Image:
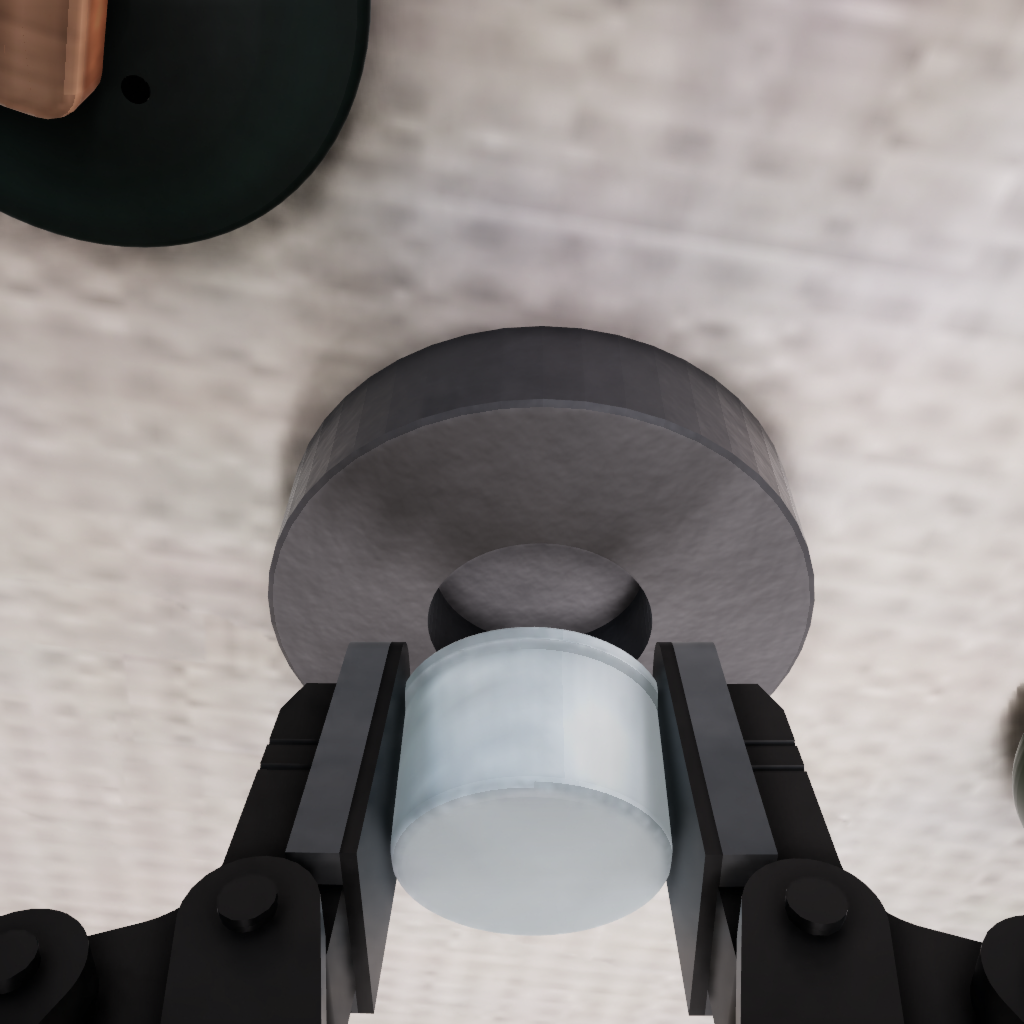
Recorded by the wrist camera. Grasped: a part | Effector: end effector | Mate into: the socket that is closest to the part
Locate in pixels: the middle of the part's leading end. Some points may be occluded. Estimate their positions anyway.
[531, 716]
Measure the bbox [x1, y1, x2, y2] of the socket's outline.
[427, 543, 651, 698]
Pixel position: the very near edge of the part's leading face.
[530, 625]
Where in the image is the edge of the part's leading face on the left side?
[398, 716]
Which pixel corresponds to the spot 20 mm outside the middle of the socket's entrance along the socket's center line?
[540, 730]
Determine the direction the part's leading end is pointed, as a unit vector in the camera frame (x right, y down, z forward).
[0.02, -0.65, 0.76]
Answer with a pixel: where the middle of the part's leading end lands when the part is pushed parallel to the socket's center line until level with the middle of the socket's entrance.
[531, 570]
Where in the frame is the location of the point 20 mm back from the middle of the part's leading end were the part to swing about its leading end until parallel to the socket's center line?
[530, 857]
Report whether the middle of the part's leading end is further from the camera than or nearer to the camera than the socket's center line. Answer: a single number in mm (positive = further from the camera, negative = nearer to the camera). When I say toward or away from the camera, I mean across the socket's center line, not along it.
-12
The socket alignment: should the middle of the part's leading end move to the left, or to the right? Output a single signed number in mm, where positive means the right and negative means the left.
1
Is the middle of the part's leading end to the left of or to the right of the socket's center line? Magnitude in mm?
Left, 1 mm
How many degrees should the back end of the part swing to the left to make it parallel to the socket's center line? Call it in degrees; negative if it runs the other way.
0
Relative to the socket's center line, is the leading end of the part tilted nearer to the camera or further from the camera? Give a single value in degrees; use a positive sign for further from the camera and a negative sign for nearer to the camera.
0
